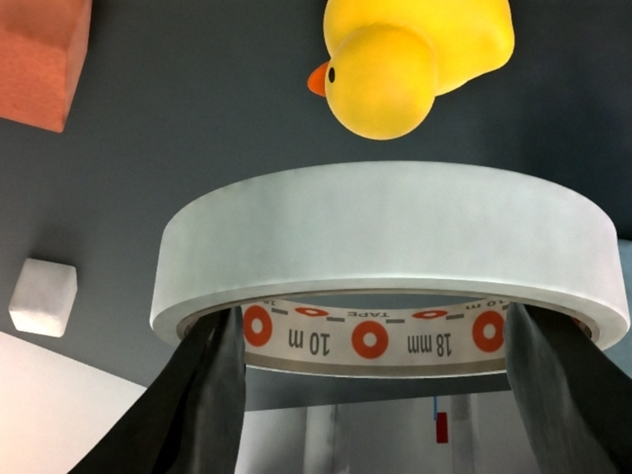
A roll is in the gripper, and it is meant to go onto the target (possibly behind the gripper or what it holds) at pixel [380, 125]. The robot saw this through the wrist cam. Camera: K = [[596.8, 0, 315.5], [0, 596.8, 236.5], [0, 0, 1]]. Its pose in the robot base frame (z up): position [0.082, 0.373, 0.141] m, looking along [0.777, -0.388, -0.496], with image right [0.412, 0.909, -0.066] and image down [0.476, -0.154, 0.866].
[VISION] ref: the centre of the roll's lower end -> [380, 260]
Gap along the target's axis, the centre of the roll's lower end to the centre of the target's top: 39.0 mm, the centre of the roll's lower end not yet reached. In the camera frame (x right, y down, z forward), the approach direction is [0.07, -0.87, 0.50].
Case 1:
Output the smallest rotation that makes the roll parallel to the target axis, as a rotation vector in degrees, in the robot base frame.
[-2, -8, 0]
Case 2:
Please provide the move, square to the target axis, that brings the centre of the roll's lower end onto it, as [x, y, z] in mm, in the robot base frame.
[2.2, -1.1, 0.0]
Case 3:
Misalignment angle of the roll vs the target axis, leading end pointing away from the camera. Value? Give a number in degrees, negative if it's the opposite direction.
-8
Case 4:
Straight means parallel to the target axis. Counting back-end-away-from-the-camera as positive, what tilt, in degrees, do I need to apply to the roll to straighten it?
-8 degrees
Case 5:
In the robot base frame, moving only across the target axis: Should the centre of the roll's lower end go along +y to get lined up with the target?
No
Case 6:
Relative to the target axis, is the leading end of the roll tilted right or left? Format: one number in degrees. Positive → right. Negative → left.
-1
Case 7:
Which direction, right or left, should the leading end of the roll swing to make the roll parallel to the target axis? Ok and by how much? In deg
1 degree right
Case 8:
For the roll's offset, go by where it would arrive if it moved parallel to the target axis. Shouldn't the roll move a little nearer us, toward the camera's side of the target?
No
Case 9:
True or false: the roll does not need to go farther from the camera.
False
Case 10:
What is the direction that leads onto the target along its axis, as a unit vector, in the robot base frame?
[0.00, 0.00, -1.00]
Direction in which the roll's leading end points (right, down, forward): [0.04, -0.93, 0.37]
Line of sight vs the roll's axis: 70 degrees
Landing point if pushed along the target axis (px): [382, 118]
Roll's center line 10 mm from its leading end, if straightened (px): [379, 304]
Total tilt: 8 degrees
